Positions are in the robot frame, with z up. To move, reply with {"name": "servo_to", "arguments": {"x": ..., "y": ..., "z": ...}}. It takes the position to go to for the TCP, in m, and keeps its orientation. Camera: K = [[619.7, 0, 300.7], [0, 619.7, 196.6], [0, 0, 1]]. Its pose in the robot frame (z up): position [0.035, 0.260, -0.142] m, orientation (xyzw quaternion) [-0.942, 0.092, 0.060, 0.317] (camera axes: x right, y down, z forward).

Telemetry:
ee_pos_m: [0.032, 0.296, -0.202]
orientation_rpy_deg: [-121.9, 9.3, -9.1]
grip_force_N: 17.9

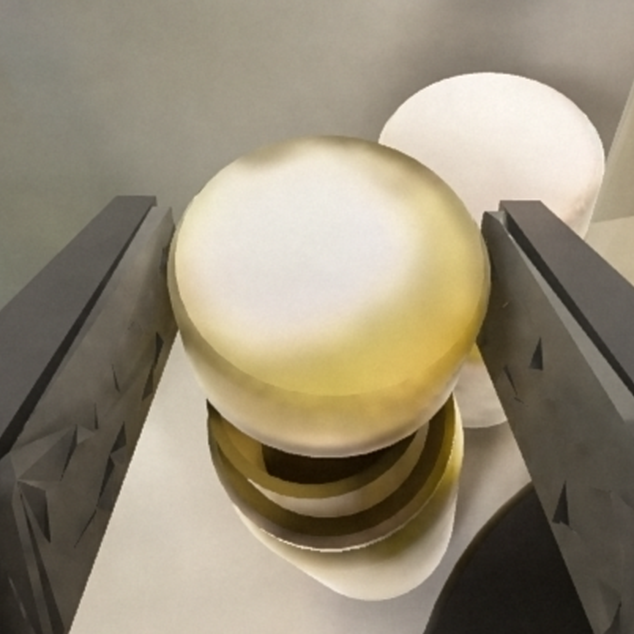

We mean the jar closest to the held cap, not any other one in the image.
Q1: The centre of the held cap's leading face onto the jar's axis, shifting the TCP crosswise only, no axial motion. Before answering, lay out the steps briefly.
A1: Now at [0.032, 0.296, -0.202]
Move by [-0.003, -0.005, 0.000]
x: 0.032 - 0.003 = 0.029
y: 0.296 - 0.005 = 0.291
z: -0.202 + 0.000 = -0.202
=> {"name": "servo_to", "arguments": {"x": 0.029, "y": 0.291, "z": -0.202}}
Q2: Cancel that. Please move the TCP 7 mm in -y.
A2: {"name": "servo_to", "arguments": {"x": 0.032, "y": 0.289, "z": -0.202}}
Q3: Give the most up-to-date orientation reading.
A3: [-121.9, 9.3, -9.1]
